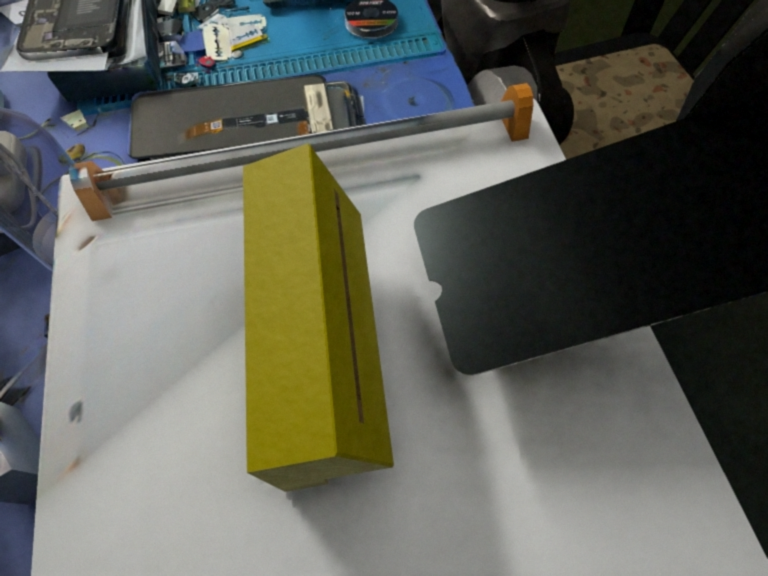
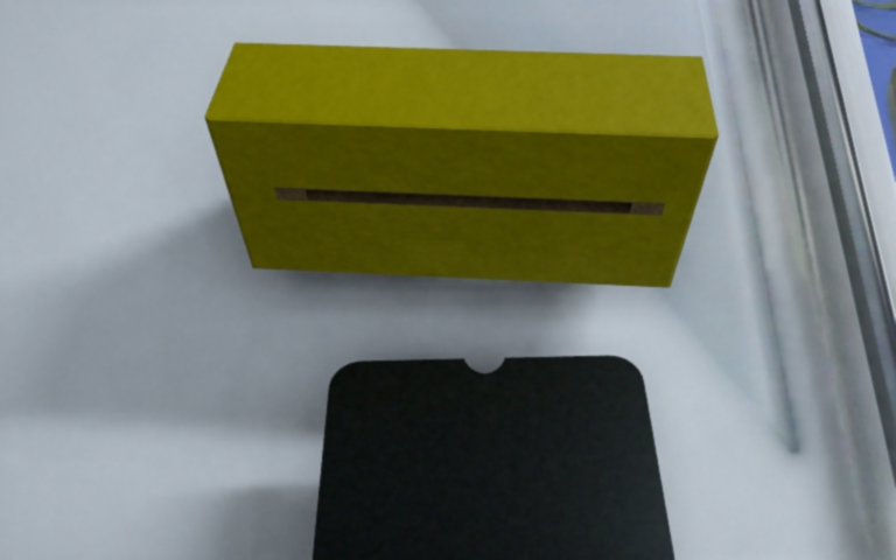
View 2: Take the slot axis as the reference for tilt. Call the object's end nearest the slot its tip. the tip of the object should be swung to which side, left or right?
right
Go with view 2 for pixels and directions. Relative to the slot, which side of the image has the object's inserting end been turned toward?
Left
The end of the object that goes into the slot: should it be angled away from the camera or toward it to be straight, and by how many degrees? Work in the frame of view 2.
Away from the camera, 2°
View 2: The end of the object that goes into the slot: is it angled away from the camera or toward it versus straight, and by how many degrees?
Toward the camera, 2°
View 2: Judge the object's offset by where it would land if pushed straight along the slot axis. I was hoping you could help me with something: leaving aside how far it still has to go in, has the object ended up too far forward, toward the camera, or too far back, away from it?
back
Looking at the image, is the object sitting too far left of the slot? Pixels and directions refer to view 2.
No
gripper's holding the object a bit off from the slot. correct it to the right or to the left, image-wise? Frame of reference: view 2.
to the left
